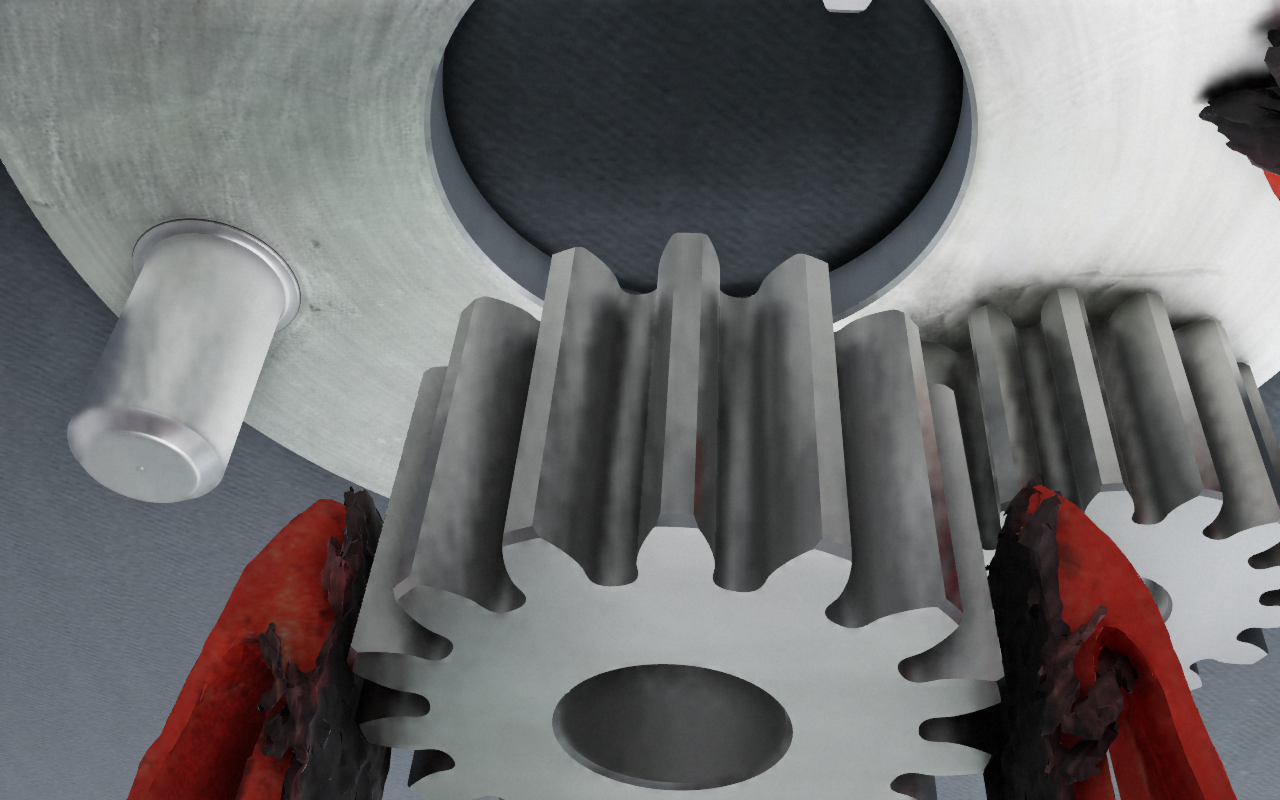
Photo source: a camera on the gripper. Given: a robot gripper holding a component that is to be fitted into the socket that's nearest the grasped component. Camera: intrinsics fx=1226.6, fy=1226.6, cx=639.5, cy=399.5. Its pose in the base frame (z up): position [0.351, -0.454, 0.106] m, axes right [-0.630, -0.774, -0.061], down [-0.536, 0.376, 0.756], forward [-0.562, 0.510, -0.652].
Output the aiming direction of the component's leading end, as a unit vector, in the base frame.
[-0.06, 0.05, -1.00]
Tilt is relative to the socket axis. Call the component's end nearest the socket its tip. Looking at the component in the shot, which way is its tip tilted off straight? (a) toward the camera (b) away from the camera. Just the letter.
b
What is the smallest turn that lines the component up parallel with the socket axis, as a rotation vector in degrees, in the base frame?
[-3, -3, 0]
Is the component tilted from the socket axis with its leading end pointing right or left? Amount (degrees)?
0°
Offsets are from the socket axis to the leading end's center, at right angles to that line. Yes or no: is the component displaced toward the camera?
No
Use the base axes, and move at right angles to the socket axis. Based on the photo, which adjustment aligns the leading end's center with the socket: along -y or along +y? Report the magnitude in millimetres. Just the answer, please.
-y, 2.0 mm
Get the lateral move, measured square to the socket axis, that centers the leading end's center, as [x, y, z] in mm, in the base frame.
[2.6, -2.0, 0.0]
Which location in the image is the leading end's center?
(684,444)
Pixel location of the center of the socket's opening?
(696,162)
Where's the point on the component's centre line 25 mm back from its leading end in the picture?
(672,723)
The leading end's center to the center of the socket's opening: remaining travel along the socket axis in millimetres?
31.4 mm
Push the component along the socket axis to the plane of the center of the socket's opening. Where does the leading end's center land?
(696,190)
